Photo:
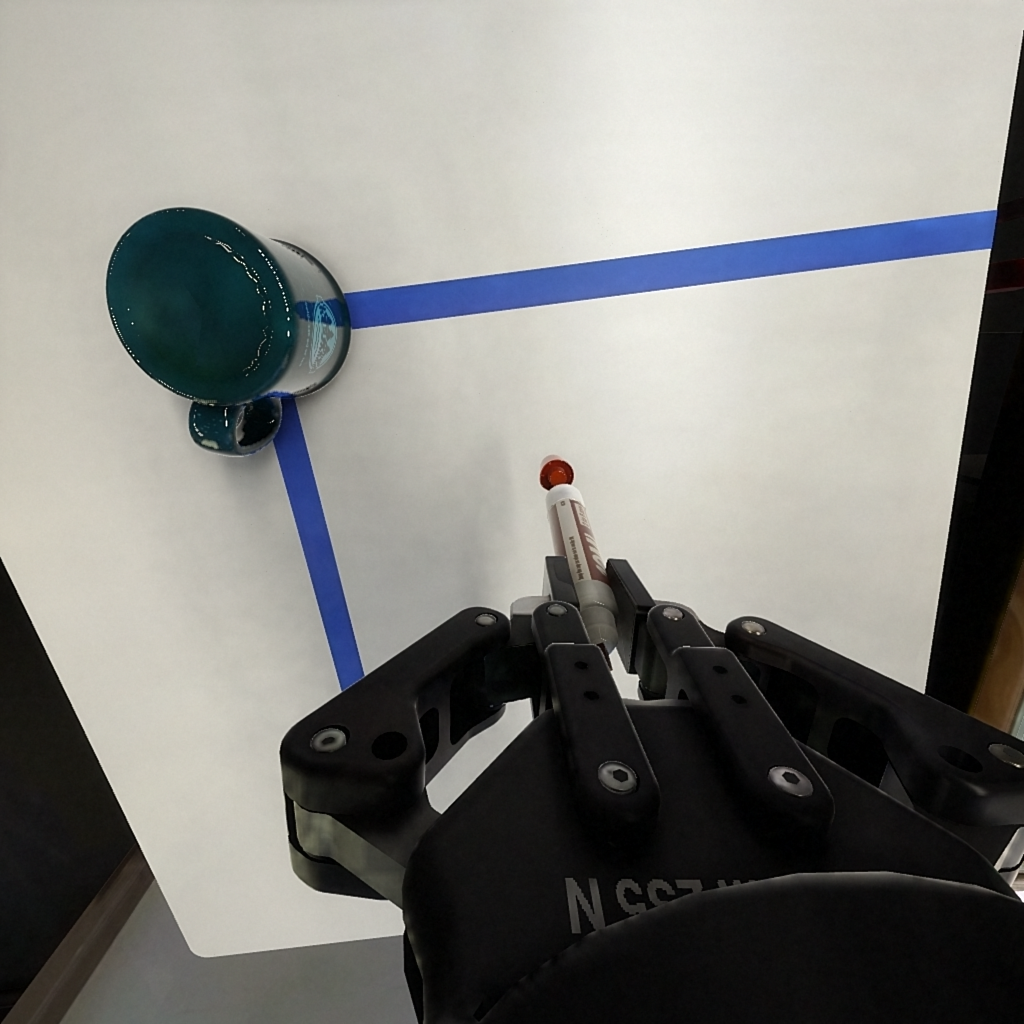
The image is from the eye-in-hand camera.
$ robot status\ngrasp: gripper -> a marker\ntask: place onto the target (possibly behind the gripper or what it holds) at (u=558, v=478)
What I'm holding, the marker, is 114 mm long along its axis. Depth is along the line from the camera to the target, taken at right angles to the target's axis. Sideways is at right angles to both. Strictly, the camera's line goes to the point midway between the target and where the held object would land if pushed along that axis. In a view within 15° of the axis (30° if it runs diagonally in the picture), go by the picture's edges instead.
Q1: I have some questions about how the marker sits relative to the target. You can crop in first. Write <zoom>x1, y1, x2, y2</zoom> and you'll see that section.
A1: <zoom>500, 430, 600, 530</zoom>
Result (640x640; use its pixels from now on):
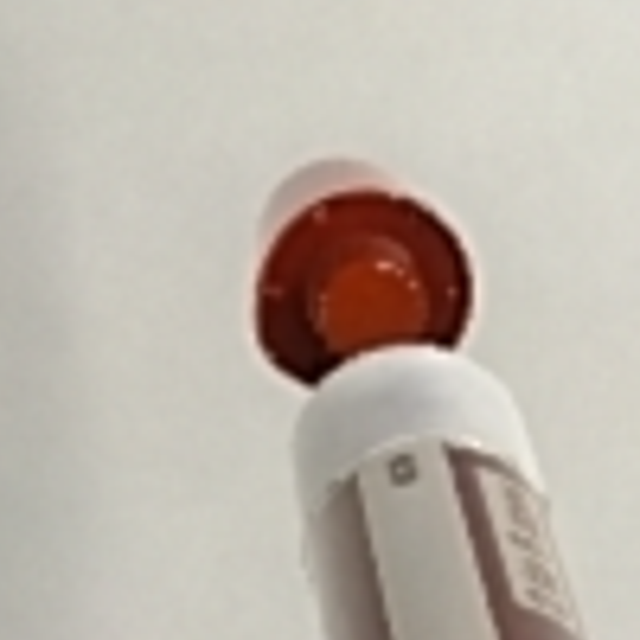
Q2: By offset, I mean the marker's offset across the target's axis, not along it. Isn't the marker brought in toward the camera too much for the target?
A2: No
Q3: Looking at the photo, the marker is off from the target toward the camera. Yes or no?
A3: No
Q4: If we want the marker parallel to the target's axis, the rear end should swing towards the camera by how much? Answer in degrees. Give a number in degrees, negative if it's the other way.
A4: 7
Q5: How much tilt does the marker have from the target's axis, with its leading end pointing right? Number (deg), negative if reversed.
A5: 4
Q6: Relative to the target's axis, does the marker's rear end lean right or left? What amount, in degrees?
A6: 4 degrees left
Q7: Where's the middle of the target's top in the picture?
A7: [372, 312]
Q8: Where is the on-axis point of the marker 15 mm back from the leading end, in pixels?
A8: [427, 541]
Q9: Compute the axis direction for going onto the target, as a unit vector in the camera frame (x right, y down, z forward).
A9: [-0.02, -0.30, 0.95]
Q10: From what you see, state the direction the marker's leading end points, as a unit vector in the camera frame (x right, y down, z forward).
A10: [-0.01, -0.43, 0.90]
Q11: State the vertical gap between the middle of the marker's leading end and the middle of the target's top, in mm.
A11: 23.4
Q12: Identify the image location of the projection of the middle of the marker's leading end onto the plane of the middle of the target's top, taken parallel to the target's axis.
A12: [371, 373]
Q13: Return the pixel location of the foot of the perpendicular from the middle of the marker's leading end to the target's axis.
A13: [407, 387]
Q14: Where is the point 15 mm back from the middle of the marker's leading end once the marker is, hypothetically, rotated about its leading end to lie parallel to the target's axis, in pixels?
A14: [431, 514]
